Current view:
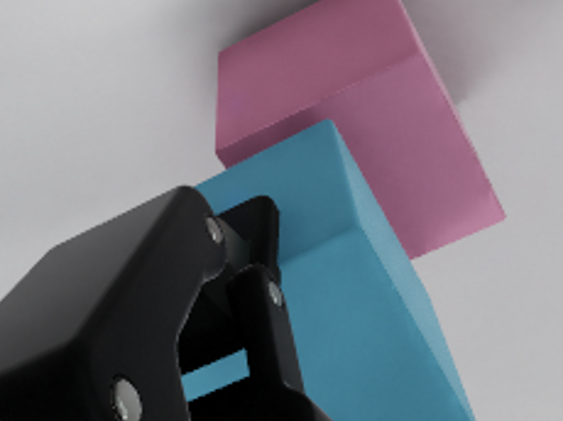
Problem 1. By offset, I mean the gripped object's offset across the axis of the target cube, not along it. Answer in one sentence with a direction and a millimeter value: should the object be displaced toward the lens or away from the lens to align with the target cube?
It should be displaced 11 mm toward the lens.
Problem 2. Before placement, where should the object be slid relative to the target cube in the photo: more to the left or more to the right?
It should be slid more to the right.
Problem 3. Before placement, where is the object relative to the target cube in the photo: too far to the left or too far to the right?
It's too far to the left.
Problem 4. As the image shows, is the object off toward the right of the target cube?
No
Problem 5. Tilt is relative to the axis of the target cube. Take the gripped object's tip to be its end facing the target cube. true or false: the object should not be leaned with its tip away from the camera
true
